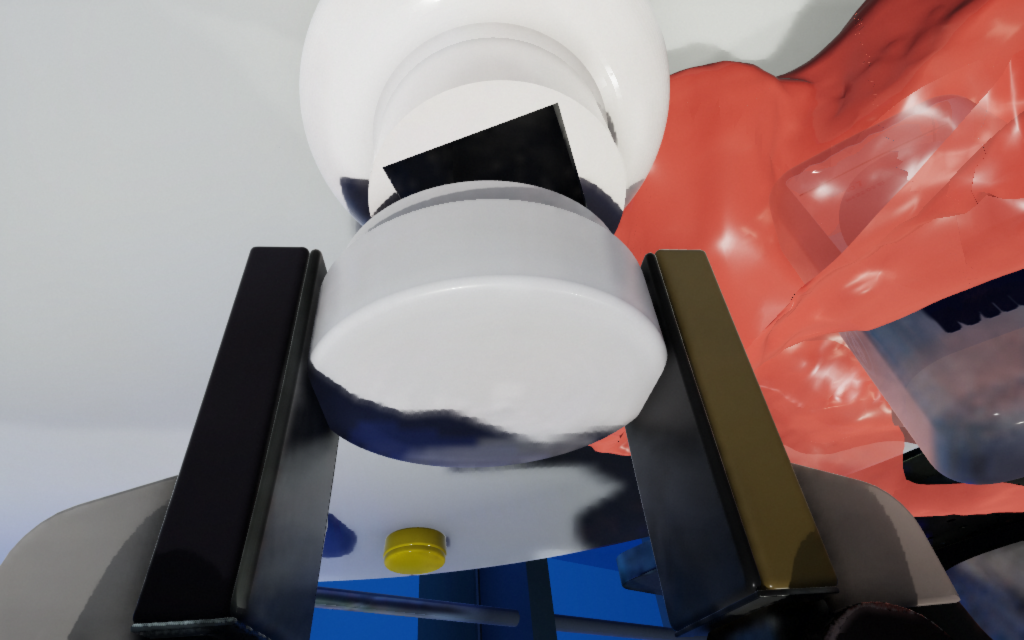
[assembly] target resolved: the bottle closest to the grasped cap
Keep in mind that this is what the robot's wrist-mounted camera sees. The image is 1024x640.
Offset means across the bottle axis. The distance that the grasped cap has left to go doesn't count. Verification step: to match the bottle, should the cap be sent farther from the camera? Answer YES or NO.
NO
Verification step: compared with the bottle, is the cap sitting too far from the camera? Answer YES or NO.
YES
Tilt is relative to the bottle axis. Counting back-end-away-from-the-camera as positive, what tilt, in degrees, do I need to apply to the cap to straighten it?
-7 degrees
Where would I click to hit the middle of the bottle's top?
(499, 210)
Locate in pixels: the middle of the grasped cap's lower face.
(483, 294)
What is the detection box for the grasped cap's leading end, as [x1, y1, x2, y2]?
[338, 181, 621, 368]
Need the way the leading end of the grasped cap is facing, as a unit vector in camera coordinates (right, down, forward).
[-0.08, -0.79, 0.60]
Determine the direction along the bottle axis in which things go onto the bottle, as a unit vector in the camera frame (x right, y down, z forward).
[-0.08, -0.71, 0.70]
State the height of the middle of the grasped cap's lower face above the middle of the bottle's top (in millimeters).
5.2 mm
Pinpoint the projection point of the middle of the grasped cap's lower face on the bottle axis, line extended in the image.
(502, 235)
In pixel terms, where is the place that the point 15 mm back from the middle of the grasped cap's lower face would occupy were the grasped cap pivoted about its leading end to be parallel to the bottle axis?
(490, 385)
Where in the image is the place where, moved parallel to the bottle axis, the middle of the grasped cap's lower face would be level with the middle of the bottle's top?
(482, 268)
